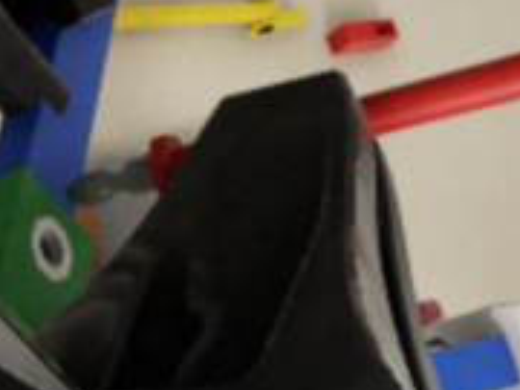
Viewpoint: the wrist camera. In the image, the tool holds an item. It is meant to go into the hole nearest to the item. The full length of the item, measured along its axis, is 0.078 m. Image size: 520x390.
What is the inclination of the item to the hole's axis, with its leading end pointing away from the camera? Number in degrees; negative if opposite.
-2.1
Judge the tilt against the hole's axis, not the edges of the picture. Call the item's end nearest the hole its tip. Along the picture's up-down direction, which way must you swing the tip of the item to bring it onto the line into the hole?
Downward
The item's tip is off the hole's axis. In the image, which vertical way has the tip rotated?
Up
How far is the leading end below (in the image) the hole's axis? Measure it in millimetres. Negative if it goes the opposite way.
-8
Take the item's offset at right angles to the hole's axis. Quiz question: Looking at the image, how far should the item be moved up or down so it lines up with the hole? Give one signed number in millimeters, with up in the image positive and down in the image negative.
-8 mm
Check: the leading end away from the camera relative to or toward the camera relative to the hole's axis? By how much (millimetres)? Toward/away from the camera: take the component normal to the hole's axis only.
away, 6 mm
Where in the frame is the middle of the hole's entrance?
(51, 248)
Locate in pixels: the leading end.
(70, 195)
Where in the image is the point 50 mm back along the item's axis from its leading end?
(347, 121)
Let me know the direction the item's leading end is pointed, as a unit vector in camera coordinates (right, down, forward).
[-0.84, 0.23, 0.49]
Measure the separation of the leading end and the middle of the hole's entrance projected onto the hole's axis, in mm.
3 mm
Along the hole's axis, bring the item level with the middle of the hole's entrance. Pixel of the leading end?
(55, 199)
